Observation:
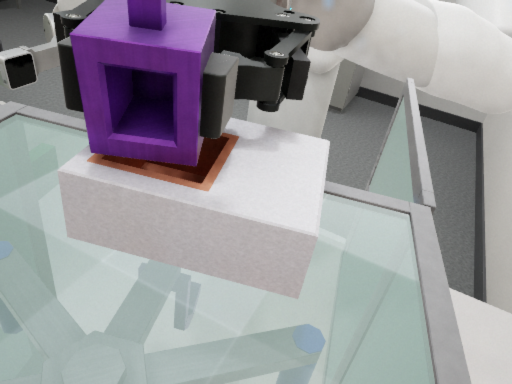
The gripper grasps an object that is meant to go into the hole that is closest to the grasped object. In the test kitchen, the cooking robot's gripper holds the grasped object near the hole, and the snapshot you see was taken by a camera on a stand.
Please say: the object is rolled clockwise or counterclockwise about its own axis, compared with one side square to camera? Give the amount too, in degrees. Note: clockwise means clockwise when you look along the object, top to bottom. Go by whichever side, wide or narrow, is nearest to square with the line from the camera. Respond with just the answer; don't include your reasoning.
14° clockwise

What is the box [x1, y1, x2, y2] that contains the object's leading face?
[90, 100, 210, 167]

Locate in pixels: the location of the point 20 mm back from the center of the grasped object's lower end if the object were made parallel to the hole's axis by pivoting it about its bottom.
[156, 68]

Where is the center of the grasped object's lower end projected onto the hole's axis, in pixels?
[171, 134]

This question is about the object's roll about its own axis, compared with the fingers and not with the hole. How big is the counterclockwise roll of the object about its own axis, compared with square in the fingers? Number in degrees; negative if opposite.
7

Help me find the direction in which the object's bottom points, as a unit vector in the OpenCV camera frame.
[-0.13, 0.74, 0.66]

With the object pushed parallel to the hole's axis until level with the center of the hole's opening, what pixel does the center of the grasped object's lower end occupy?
[155, 144]

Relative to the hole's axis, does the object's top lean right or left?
Left

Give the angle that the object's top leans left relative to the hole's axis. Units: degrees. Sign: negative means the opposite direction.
3

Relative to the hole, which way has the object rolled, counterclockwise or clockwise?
Counterclockwise

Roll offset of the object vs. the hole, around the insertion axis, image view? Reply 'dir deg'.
ccw 10

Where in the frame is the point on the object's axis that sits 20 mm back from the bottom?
[153, 71]

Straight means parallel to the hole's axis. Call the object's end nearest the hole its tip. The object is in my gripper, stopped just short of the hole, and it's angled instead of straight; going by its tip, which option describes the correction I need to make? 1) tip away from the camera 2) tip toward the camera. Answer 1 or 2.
2

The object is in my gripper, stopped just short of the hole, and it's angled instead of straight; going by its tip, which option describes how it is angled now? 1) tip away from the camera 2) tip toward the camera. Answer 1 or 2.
1

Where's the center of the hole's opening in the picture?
[170, 147]

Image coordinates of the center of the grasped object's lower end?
[155, 131]

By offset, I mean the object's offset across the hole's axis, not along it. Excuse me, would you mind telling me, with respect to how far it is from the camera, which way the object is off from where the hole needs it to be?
Too far from the camera

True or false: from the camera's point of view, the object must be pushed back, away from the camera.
False

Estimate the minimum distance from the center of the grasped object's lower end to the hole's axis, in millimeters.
4.9
